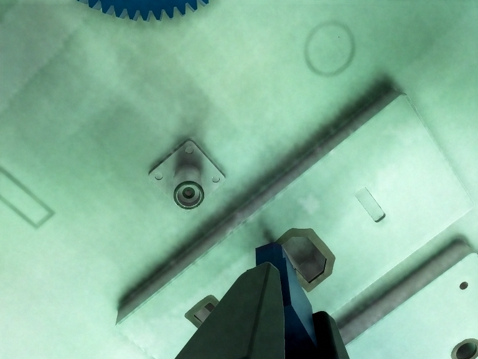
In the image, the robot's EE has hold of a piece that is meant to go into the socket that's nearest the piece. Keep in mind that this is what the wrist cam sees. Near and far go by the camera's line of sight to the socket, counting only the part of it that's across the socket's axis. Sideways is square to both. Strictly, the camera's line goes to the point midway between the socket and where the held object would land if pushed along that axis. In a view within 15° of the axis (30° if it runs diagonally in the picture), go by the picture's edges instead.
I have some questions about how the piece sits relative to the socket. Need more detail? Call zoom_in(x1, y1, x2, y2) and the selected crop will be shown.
zoom_in(200, 169, 390, 359)
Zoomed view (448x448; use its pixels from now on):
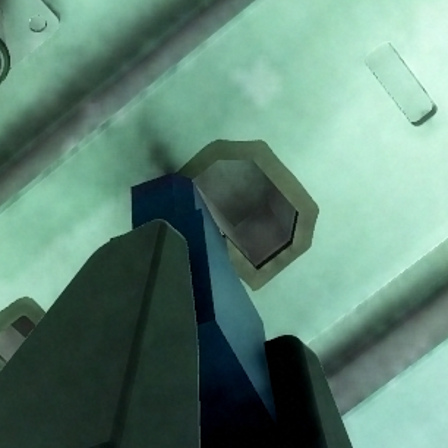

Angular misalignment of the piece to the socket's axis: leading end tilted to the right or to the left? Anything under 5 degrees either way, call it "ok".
Right

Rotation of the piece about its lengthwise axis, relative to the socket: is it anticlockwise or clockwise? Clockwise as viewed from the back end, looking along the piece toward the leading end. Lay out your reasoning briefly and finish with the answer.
Across its leading end, its midline runs from (155, 230) to (210, 212)
Matched to the socket, that would run from (158, 234) to (207, 208)
So it's rolled about 11° clockwise
Answer: Clockwise

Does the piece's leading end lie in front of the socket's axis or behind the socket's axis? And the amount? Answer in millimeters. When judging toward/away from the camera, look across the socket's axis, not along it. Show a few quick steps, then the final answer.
Leading end at (182, 221), socket at (249, 209)
Gap along the axis ≈ 5.6 mm
Pushed straight in, it lands at (173, 199)
Its miss has a component of 43.0 px toward the viewer
Scale that way ≈ 6.14 px/mm
Offset = 43.0 / 6.14 = 7.0 mm
Answer: In front, 7.0 mm

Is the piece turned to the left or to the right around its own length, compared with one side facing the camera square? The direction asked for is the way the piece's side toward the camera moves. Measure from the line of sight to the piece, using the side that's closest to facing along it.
Left

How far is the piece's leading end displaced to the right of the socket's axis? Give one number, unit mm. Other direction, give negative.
-8.8

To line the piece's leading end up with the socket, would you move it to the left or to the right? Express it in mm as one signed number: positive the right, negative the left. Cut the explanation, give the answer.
8.8

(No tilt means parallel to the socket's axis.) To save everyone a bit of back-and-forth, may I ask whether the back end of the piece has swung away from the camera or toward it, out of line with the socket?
Away

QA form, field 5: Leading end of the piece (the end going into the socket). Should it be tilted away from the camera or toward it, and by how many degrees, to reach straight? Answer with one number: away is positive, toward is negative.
7°
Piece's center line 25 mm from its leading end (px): (198, 383)
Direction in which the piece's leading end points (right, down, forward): [0.01, -0.52, 0.85]
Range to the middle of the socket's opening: 13.5 cm
